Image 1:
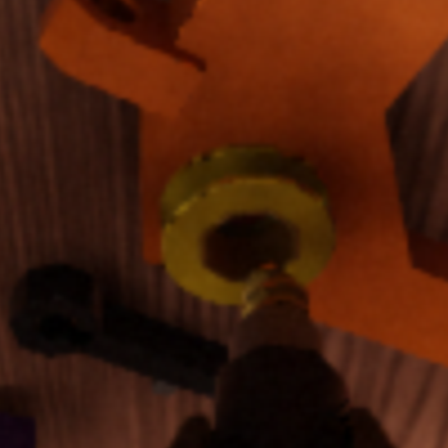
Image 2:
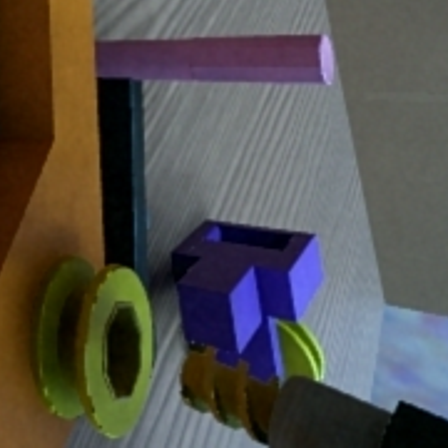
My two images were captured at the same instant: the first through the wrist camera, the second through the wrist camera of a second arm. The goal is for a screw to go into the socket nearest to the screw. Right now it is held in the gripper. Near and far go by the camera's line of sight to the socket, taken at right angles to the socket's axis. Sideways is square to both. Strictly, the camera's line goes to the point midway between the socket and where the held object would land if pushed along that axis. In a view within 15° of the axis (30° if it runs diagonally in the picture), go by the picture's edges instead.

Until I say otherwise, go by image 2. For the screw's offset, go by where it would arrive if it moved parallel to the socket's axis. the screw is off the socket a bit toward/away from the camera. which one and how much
toward, 4.2 mm

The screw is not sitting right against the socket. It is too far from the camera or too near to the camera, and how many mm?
Too near to the camera, by 4.2 mm.

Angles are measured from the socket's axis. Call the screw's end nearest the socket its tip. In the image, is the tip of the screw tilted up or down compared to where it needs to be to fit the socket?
up

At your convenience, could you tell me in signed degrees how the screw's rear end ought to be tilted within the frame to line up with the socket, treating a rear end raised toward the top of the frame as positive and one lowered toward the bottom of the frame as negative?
+10°

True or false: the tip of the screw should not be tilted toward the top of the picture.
True
